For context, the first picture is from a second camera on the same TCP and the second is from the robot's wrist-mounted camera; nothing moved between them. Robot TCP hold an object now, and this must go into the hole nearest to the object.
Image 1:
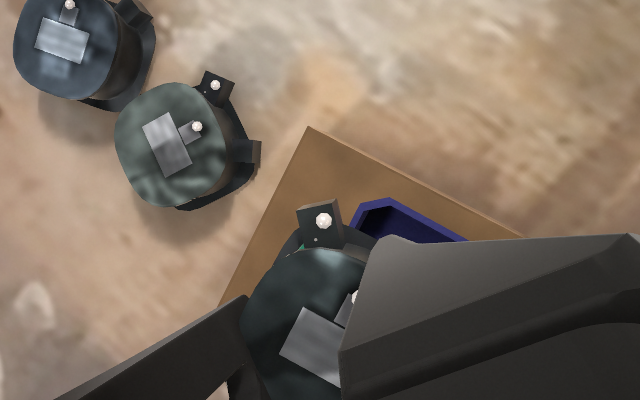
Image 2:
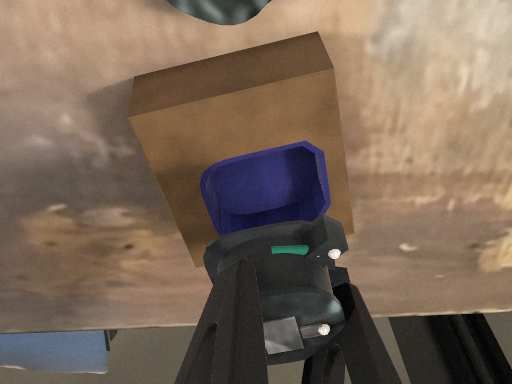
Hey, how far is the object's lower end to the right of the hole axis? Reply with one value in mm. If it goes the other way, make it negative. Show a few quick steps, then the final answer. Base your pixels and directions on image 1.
Leading end at (350, 308), hole at (399, 294)
Gap along the axis ≈ 36.6 mm
Pushed straight in, it lands at (372, 278)
Its miss has a component of 27.2 px to the left
Scale that way ≈ 3.82 px/mm
Offset = 27.2 / 3.82 = 7.1 mm
Answer: -7.1

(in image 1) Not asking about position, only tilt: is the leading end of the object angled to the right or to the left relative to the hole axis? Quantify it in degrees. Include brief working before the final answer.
Leading end at (350, 308)
20 mm back along its center line: (339, 342)
If it were straight, that would be at (331, 334)
The difference has a component of 7.6 px to the right
At about 5.77 px/mm, that's 7.6 / 5.77 = 1.3 mm
Its rear end leans asin(1.3 / 20) = 4° that way, so its leading end points to the left
Answer: 4° left

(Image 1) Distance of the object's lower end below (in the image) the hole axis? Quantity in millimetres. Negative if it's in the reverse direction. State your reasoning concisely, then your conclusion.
Leading end at (350, 308), hole at (399, 294)
Gap along the axis ≈ 36.6 mm
Pushed straight in, it lands at (372, 278)
Its miss has a component of 15.0 px toward the top of the picture
Scale that way ≈ 3.79 px/mm
Offset = 15.0 / 3.79 = 4.0 mm
Answer: -4.0

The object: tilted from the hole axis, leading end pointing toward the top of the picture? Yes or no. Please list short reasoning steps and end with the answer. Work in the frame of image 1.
Leading end at (350, 308)
20 mm back along its center line: (339, 342)
If it were straight, that would be at (331, 334)
The difference has a component of 7.5 px toward the bottom of the picture
At about 5.79 px/mm, that's 7.5 / 5.79 = 1.3 mm
Its rear end leans asin(1.3 / 20) = 4° that way, so its leading end points toward the top of the picture
Answer: yes
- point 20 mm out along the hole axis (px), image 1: (392, 311)
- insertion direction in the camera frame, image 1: [0.21, -0.04, 0.98]
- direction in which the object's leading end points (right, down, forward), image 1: [0.15, -0.11, 0.98]
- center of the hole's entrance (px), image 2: (268, 198)
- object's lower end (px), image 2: (277, 264)
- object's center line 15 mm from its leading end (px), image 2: (284, 312)
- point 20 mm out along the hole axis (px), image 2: (275, 240)
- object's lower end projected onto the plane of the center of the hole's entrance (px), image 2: (263, 180)

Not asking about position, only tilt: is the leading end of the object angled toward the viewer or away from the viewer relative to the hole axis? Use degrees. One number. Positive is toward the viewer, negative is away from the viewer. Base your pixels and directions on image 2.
+5

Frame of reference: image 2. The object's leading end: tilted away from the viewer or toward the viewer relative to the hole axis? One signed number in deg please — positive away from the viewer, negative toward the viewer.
-5
